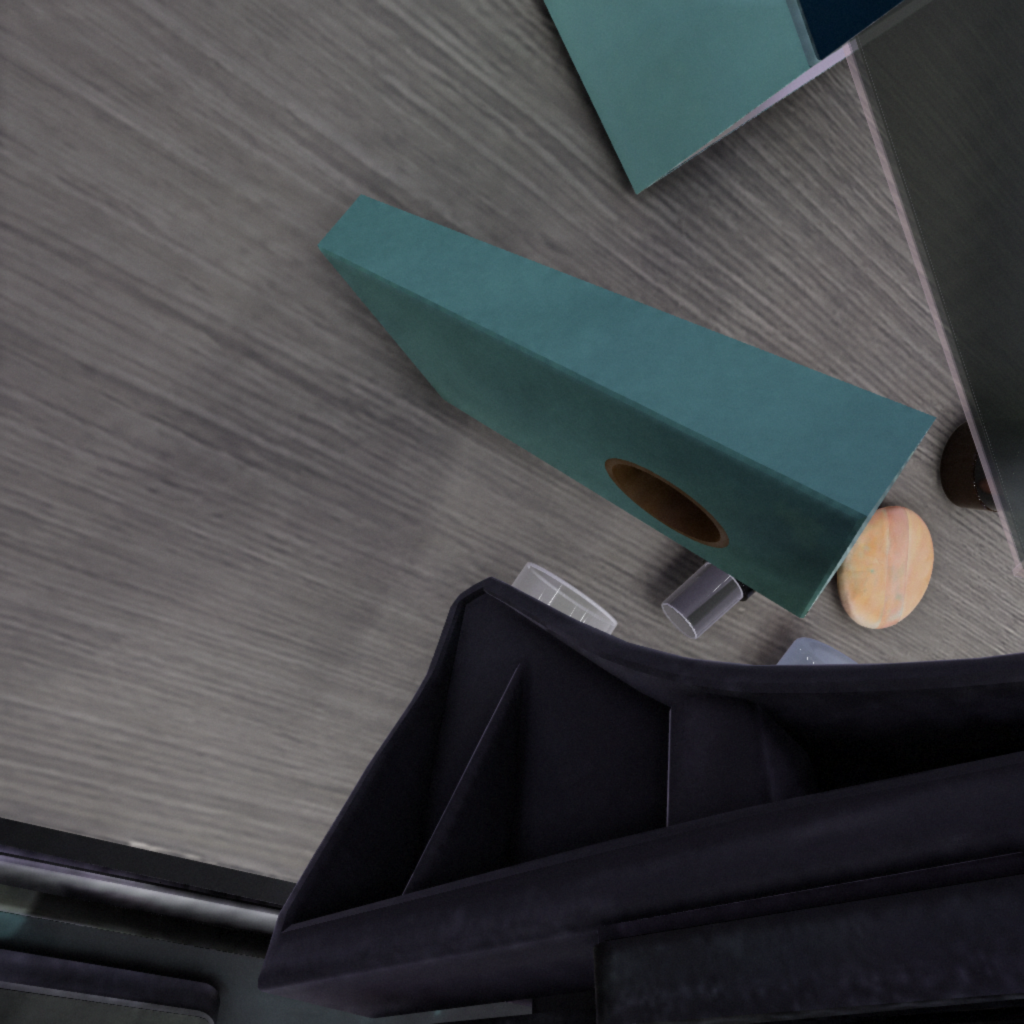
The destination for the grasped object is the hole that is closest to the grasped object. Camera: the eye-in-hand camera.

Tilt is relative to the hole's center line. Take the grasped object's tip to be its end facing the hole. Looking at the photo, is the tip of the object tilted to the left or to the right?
To the left.
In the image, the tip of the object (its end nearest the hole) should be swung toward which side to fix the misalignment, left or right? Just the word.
right
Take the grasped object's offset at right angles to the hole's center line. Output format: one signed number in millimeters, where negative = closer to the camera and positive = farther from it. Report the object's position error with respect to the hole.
9.0
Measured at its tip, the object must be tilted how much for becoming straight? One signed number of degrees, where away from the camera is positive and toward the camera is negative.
-3.7°
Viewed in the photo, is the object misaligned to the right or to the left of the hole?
Left
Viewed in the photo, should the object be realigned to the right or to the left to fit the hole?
Right
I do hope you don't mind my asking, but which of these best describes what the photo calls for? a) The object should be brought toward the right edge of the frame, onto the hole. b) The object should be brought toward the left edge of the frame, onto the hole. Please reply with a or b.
a
